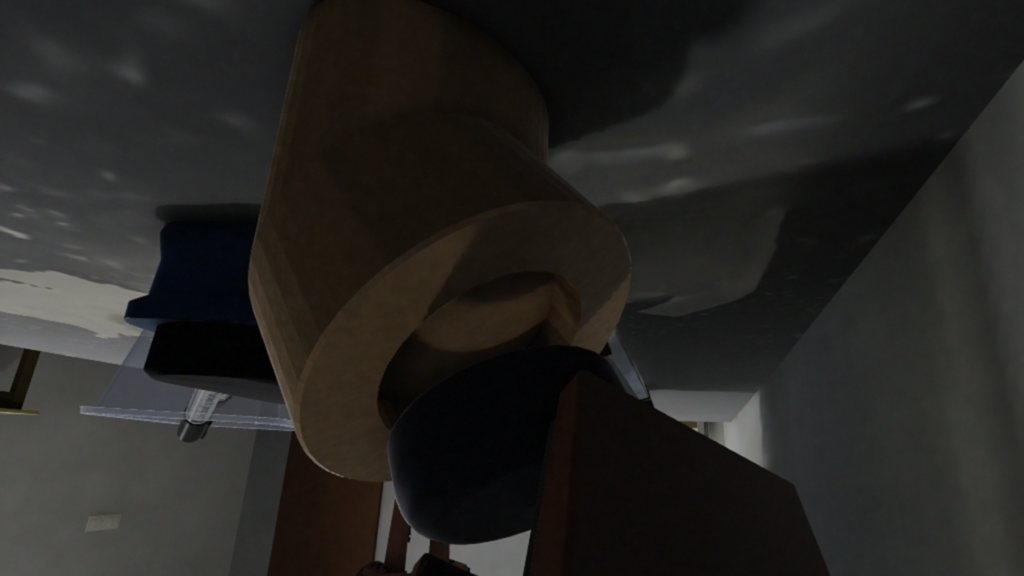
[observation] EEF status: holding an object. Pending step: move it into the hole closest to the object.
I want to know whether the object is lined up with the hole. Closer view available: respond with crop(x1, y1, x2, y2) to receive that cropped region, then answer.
crop(300, 140, 690, 530)
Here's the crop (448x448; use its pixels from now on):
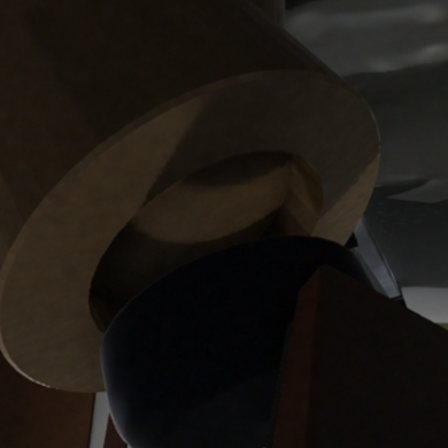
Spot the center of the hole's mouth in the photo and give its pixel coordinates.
(215, 255)
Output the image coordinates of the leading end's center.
(235, 318)
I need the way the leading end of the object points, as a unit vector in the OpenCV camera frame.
[-0.33, -0.71, 0.63]
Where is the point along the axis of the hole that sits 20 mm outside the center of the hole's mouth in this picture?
(301, 378)
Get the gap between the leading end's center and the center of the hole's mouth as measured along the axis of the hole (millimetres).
8.9 mm
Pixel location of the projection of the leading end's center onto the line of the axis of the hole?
(250, 305)
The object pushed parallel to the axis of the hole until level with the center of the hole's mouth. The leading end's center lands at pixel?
(201, 267)
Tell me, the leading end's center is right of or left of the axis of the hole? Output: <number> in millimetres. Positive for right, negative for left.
-2.4
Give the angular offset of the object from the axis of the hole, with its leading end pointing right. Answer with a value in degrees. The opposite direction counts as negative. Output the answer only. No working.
12
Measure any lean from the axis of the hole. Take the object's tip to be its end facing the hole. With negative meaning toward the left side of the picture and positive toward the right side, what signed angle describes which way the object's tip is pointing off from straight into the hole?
+12°
